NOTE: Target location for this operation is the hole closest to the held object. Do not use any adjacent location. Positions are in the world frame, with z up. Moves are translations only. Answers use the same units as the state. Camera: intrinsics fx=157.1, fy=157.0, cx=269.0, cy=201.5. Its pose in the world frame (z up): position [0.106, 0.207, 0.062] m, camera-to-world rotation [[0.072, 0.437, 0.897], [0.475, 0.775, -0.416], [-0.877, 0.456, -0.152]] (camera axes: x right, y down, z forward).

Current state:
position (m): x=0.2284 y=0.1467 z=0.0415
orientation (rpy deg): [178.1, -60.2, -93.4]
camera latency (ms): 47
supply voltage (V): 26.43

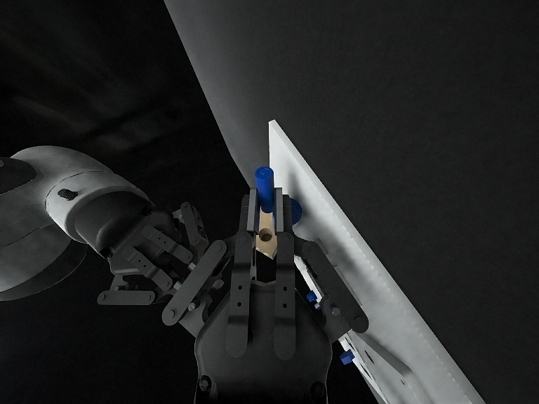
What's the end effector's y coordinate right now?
0.1467
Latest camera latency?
47 ms
